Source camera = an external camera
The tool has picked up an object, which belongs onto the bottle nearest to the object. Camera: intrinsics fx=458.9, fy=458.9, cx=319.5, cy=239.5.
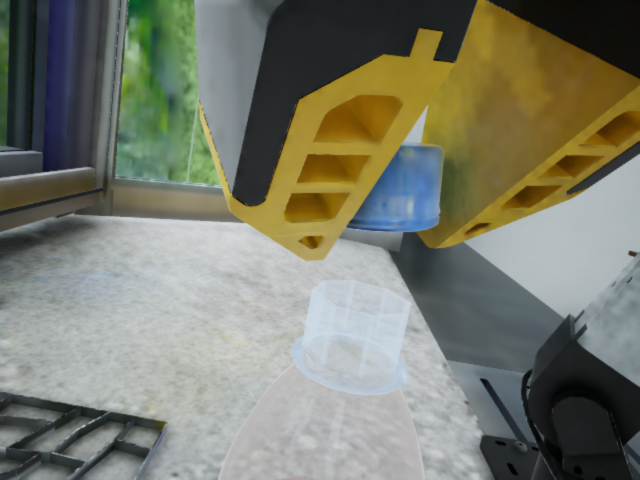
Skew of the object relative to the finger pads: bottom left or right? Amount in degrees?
0.0°

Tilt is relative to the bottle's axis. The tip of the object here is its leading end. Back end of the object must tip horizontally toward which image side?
Right

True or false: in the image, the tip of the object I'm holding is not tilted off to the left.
True

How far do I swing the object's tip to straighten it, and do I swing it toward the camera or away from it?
2.9°, toward the camera

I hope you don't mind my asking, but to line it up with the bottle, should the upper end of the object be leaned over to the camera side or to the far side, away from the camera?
Far side

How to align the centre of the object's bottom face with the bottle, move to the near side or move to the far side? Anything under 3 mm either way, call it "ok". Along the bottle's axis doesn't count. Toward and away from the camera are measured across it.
ok

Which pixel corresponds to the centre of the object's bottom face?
(373, 217)

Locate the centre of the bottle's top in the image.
(362, 296)

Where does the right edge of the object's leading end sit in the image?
(438, 222)

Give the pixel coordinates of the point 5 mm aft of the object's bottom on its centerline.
(375, 198)

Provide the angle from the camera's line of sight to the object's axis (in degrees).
78.7

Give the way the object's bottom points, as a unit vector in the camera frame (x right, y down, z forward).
[-0.05, 0.97, 0.25]

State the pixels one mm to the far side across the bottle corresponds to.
1.2

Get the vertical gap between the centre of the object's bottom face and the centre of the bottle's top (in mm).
20.8

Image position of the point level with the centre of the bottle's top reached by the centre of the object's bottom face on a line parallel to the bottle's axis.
(358, 294)

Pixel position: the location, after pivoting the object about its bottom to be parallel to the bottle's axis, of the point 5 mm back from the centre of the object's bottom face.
(377, 198)
